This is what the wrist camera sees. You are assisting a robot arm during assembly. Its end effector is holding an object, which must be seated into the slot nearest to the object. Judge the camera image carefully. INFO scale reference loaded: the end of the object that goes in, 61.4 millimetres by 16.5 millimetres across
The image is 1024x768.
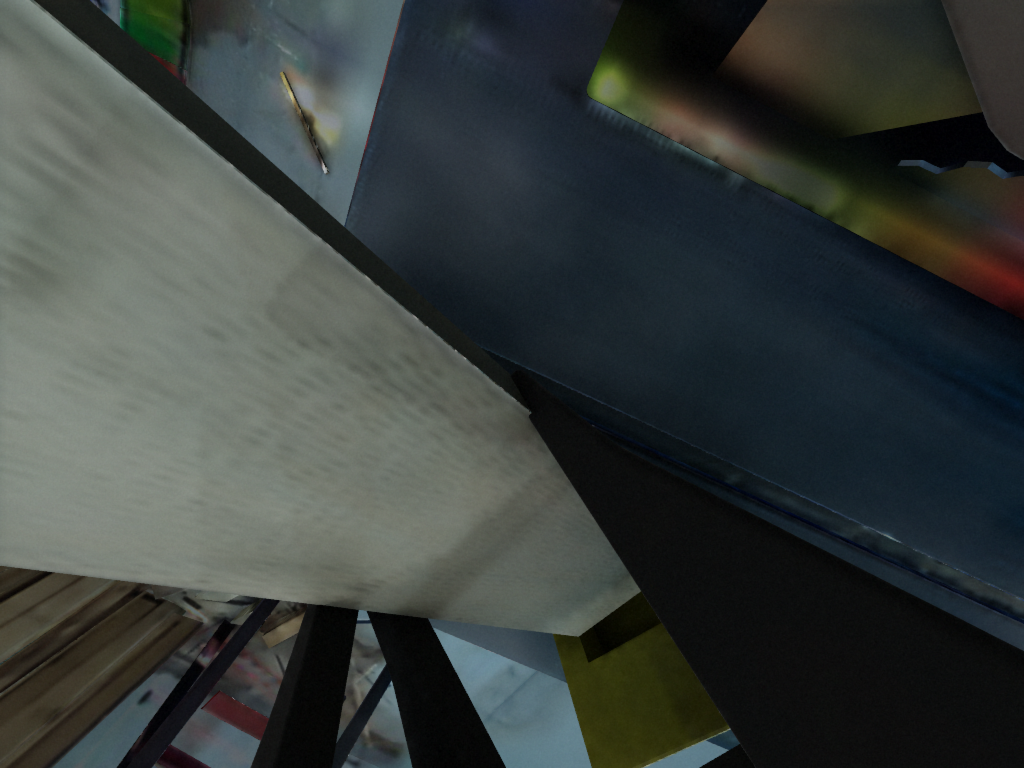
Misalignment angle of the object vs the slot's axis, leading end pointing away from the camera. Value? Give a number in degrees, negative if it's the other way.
1
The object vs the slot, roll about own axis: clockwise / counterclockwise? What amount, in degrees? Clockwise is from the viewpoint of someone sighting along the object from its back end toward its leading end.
counterclockwise, 5°
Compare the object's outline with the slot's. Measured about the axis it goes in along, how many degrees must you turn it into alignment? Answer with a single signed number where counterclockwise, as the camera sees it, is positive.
-5 degrees
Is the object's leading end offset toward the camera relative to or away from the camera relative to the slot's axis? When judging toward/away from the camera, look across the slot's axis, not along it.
away
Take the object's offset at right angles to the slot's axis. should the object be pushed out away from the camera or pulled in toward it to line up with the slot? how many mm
pulled in toward the camera, 6 mm
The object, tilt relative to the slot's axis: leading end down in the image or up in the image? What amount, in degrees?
up, 1°
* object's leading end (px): [624, 574]
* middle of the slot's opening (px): [640, 600]
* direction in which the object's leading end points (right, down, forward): [0.62, 0.53, 0.58]
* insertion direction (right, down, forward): [0.62, 0.54, 0.57]
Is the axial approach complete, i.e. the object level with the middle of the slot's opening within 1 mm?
no
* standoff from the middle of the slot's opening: 5 mm
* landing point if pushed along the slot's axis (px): [629, 576]
